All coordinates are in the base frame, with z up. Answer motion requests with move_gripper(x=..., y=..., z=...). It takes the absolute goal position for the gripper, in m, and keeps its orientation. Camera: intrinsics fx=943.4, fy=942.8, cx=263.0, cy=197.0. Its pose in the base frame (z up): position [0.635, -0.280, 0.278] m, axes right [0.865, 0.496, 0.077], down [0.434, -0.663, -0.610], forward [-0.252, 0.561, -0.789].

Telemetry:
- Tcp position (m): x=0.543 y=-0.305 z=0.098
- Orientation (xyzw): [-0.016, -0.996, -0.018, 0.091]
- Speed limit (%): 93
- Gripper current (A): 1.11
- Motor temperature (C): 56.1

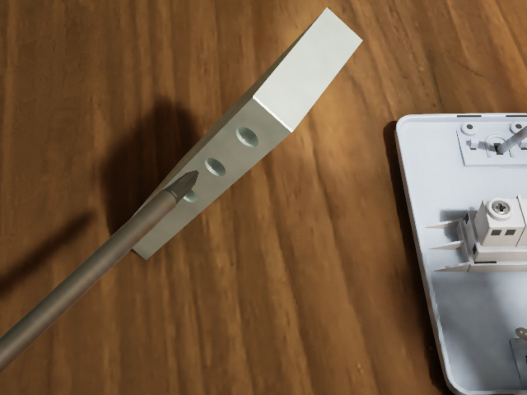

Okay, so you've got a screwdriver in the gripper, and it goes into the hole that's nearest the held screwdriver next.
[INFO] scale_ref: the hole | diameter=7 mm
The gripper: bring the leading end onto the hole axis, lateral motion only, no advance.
move_gripper(x=0.545, y=-0.305, z=0.096)
